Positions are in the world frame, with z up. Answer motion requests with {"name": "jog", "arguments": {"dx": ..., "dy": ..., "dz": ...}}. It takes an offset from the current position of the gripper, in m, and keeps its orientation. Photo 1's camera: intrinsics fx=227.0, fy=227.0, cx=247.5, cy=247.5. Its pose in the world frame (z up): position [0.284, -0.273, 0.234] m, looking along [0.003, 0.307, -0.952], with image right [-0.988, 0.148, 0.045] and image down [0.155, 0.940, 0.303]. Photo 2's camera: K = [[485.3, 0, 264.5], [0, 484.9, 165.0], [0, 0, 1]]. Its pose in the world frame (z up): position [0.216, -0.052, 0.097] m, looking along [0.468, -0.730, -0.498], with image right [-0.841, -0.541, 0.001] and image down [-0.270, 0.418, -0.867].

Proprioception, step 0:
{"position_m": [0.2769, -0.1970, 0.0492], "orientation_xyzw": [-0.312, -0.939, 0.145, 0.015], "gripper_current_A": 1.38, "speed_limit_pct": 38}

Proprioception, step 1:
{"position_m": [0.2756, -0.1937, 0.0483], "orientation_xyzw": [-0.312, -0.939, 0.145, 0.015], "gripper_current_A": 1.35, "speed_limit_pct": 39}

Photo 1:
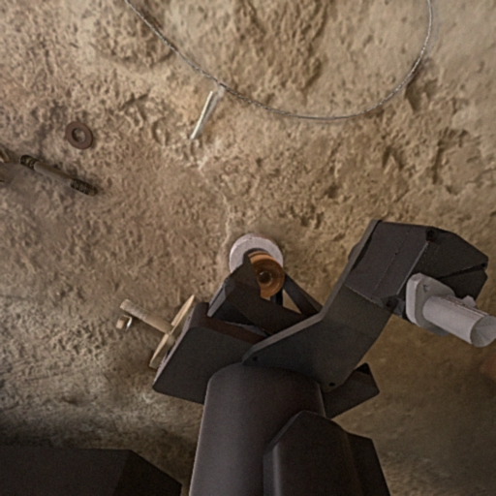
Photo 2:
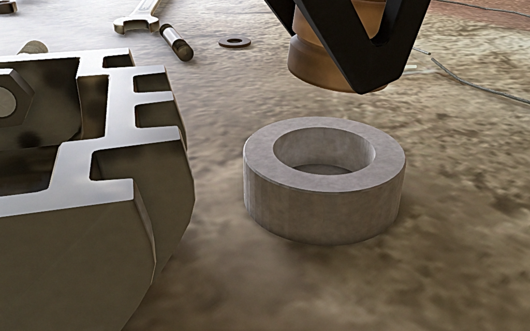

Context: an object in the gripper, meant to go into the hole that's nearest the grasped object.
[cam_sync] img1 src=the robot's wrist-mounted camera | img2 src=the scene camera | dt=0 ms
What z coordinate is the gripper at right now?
0.0483

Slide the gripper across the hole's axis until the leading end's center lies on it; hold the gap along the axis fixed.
{"name": "jog", "arguments": {"dx": 0.0005, "dy": 0.0052, "dz": 0.0000}}

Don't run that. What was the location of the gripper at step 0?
[0.2769, -0.1970, 0.0492]

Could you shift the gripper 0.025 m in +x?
{"name": "jog", "arguments": {"dx": 0.0250, "dy": 0.0000, "dz": 0.0000}}
